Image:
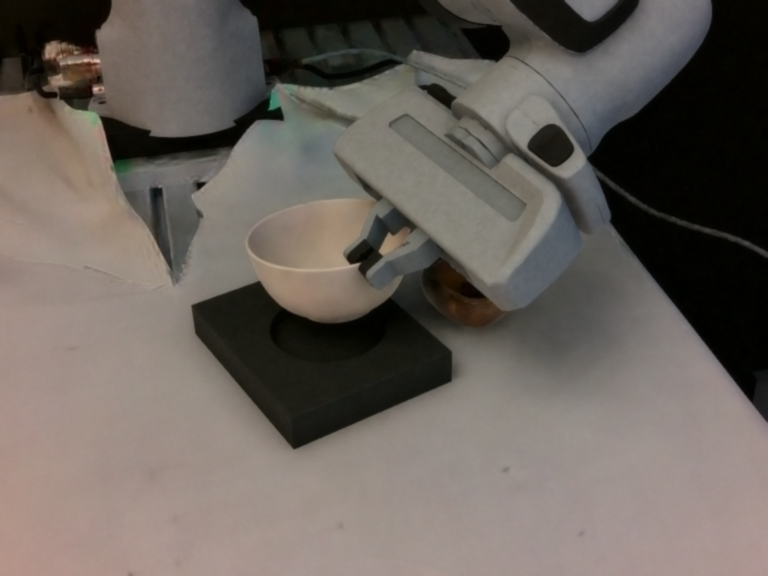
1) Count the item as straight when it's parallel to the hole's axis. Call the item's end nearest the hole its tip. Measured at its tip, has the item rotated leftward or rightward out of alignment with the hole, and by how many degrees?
Rightward, 2.9°
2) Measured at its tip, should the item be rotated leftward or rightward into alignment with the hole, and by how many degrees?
Leftward, 2.9°
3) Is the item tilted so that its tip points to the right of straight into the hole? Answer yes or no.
yes
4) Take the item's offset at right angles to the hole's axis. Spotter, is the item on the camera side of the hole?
No
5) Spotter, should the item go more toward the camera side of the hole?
Yes
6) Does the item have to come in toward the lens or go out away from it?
in
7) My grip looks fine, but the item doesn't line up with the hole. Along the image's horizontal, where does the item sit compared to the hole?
To the right of it.
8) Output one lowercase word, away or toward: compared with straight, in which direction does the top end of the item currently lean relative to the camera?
away
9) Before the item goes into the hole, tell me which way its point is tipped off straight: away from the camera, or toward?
Toward
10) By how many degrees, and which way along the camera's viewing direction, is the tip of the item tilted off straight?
7.2° toward the camera
